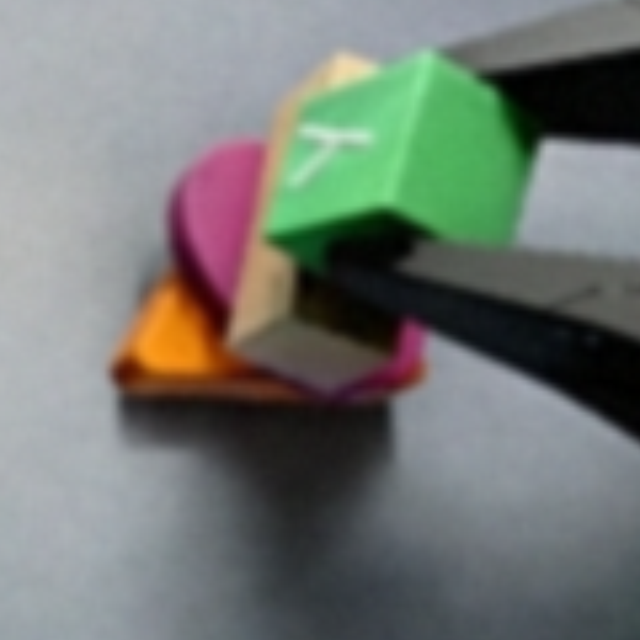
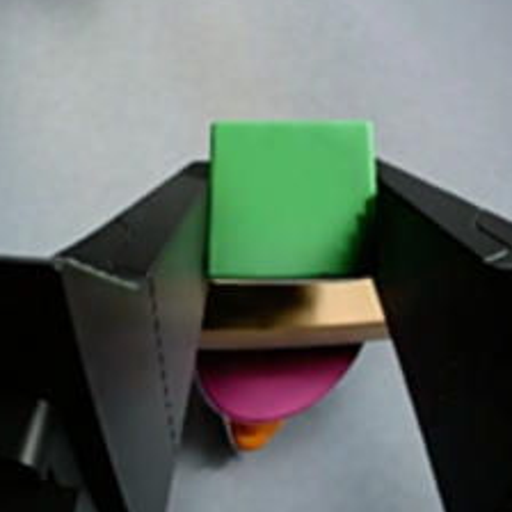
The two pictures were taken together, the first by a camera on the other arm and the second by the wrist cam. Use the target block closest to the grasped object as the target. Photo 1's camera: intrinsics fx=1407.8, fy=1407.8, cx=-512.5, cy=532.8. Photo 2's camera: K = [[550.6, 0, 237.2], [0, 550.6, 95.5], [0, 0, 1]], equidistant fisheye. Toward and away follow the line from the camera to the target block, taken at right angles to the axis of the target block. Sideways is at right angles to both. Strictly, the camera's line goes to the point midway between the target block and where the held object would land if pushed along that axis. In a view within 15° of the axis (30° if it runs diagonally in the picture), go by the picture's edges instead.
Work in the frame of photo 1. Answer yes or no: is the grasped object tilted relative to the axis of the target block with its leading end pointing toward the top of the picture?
Yes
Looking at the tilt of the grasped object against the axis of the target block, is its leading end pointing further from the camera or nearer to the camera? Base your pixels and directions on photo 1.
Nearer
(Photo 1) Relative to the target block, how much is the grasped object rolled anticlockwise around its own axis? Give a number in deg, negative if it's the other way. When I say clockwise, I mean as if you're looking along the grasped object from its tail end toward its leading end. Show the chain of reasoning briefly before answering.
Across its leading end, its midline runs from [314, 274] to [357, 131]
Matched to the target block, that would run from [316, 276] to [355, 130]
So it's rolled about 2° clockwise
So: -2
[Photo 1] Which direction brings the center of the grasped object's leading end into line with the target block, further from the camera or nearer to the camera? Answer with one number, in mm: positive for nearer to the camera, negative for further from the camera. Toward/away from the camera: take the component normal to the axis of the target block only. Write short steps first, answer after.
Photo 1: leading end at [336, 202], target block at [369, 202]
Photo 2: leading end at [283, 219], target block at [316, 280]
Let g be the gap along the axis, d the offset away from photo 1's camera, and s the offset downward in photo 1
s ≈ -3.5 mm
In photo 1 it looks -4.2 mm out along the axis: 0.65 g + 0.76 d + 0.01 s = -4.2
In photo 2 it looks -12.7 mm across the axis (right is positive): 0.99 d - 0.1 s = -12.7
Solving: g = 9.0 mm, d = -13.2 mm
So: -13.2
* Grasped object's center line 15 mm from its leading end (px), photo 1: [409, 181]
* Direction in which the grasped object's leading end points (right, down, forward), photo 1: [-0.28, 0.02, 0.96]
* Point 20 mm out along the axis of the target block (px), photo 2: [335, 245]
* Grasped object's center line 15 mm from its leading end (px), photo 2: [288, 208]
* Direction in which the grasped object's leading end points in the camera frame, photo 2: [0.02, 0.36, 0.93]
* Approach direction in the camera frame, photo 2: [-0.07, 0.62, 0.78]
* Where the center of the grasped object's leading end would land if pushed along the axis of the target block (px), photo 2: [277, 236]
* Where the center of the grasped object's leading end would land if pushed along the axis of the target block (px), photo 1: [306, 222]
